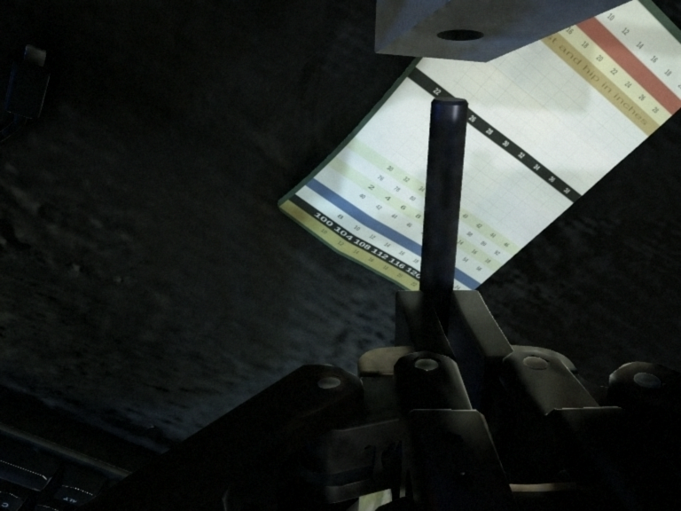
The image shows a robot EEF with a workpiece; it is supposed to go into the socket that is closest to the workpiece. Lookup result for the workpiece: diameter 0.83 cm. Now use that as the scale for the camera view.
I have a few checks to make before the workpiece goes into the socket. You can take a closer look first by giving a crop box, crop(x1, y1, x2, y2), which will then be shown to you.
crop(280, 0, 580, 300)
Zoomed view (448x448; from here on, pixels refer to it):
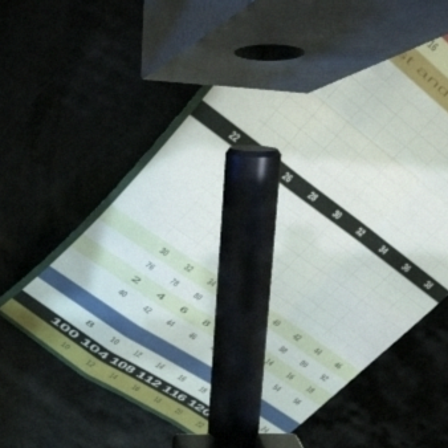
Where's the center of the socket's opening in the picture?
(269, 52)
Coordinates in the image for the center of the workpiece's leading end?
(253, 148)
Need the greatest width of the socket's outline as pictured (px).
71 px
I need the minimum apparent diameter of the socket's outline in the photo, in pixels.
17 px
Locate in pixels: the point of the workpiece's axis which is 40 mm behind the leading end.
(235, 400)
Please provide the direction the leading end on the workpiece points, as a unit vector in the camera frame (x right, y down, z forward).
[0.02, -0.94, -0.34]
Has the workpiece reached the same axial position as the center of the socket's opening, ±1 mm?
No
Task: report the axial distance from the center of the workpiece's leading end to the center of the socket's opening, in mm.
15.8 mm
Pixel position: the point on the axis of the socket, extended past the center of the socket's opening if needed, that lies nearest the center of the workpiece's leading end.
(264, 156)
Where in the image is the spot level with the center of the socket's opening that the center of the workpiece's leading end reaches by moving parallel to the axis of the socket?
(259, 39)
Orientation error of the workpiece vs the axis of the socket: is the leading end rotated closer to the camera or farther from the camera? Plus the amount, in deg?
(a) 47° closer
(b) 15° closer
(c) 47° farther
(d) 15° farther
b
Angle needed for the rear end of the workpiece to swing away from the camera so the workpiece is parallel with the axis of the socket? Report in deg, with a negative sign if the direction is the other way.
-15
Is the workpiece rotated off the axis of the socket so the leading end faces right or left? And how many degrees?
Right, 1°
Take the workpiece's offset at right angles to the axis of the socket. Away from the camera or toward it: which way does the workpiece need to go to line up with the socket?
away
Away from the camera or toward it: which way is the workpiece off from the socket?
toward
